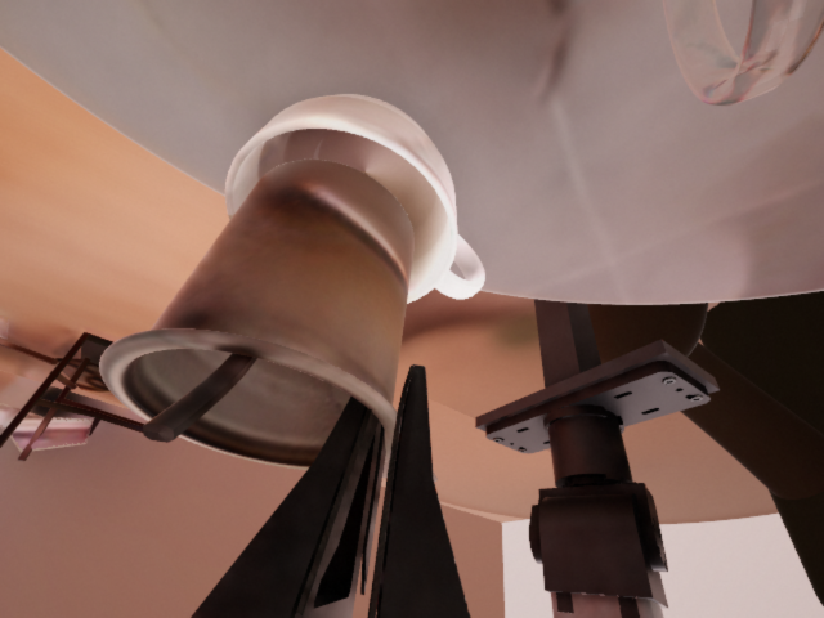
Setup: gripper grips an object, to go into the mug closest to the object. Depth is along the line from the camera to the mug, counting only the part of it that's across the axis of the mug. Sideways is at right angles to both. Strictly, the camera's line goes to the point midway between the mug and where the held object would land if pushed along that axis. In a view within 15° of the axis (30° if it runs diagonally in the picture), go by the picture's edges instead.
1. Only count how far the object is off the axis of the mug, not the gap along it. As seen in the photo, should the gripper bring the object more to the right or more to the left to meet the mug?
It should bring it more to the right.

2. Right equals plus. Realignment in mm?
3.9 mm

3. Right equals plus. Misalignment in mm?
-3.9 mm

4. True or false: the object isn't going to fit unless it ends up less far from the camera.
False

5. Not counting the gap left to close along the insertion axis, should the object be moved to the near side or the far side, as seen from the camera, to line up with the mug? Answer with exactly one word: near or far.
far

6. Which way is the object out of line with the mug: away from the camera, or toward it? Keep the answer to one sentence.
It is out of line toward the camera.
